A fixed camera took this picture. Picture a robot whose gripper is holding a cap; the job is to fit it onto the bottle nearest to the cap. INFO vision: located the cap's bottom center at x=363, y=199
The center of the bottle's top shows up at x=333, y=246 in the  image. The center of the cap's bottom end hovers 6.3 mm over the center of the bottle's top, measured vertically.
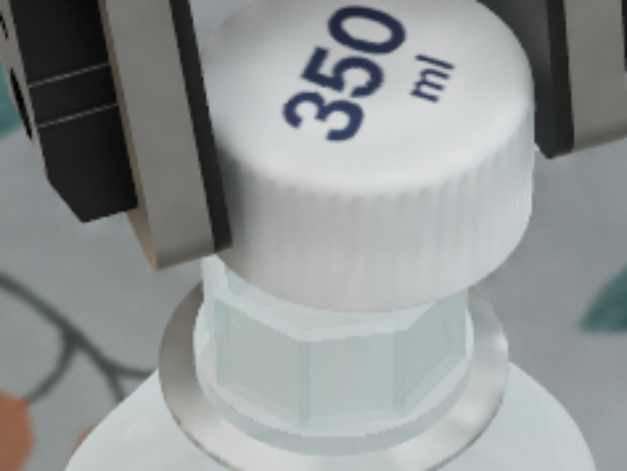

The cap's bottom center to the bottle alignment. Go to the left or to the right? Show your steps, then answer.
Bottom at x=363, y=199, bottle at x=333, y=246
Gap along the axis ≈ 6.3 mm
Pushed straight on, it lands at x=363, y=250
Its miss has a component of 30.8 px to the right
Scale that way ≈ 11.19 px/mm
Offset = 30.8 / 11.19 = 2.8 mm
Answer: left

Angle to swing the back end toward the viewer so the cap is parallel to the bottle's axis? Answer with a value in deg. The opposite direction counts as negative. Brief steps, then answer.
Bottom at x=363, y=199
10 mm back along its center line: x=362, y=112
If it were straight, that would be at x=363, y=114
The difference has a component of 2.5 px away from the viewer
At about 7.78 px/mm, that's 2.5 / 7.78 = 0.3 mm
Its back end leans asin(0.3 / 10) = 2° that way, so its bottom points toward the viewer
Answer: 2
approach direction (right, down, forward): [-0.02, 0.70, 0.71]
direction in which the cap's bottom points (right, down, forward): [-0.01, 0.72, 0.69]
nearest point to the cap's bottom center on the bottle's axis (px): x=332, y=195
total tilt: 2°
